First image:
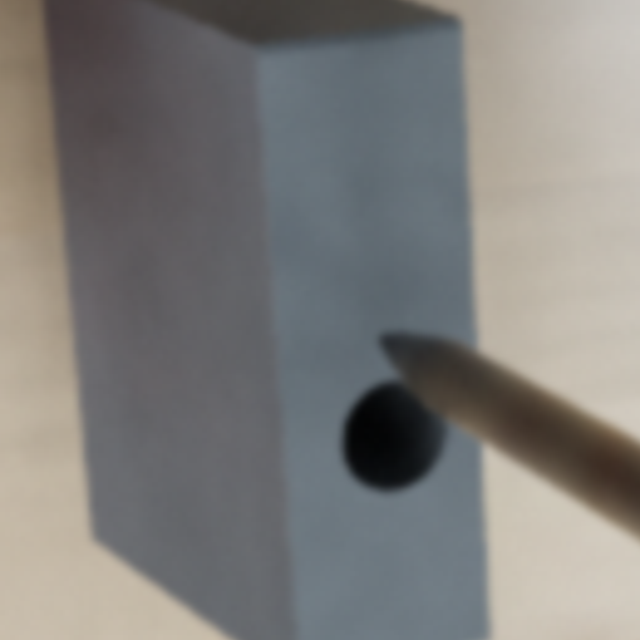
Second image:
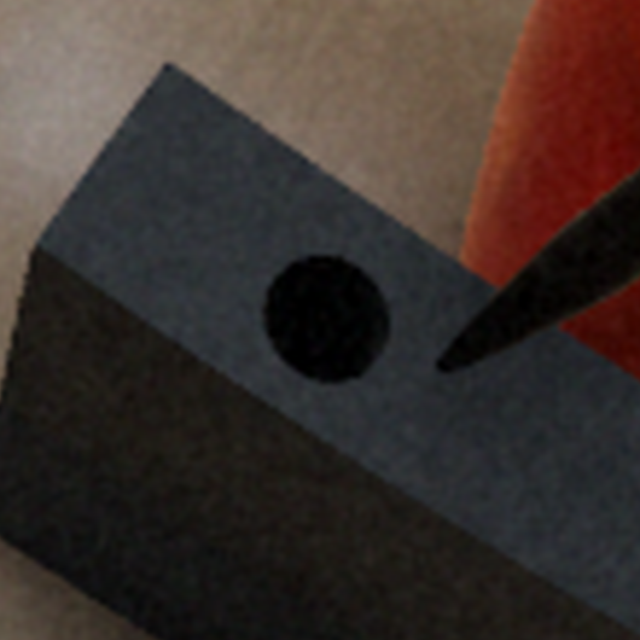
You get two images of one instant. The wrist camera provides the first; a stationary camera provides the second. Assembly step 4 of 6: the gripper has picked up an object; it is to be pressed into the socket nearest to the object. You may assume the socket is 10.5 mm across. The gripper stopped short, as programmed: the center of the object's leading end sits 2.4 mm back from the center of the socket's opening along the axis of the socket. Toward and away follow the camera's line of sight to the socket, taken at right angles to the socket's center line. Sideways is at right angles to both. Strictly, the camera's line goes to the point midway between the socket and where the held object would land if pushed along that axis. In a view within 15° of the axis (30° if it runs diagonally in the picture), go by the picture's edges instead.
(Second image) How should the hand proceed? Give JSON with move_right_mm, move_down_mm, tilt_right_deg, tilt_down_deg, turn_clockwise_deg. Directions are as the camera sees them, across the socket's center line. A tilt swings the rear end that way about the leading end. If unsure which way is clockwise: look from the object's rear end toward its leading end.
{"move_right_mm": -9.6, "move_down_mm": -2.3, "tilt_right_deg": -12, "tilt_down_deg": 9, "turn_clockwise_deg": 0}
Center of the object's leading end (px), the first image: (388, 341)
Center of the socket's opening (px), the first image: (395, 435)
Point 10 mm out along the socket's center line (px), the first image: (446, 465)
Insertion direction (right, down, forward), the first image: [-0.58, -0.31, 0.75]
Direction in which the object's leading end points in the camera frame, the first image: [-0.38, -0.21, 0.90]
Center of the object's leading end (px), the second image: (445, 364)
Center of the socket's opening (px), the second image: (327, 318)
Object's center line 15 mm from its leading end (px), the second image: (545, 292)
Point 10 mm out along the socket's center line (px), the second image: (357, 280)
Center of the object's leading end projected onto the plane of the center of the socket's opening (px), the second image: (437, 372)
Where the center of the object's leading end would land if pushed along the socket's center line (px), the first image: (375, 334)
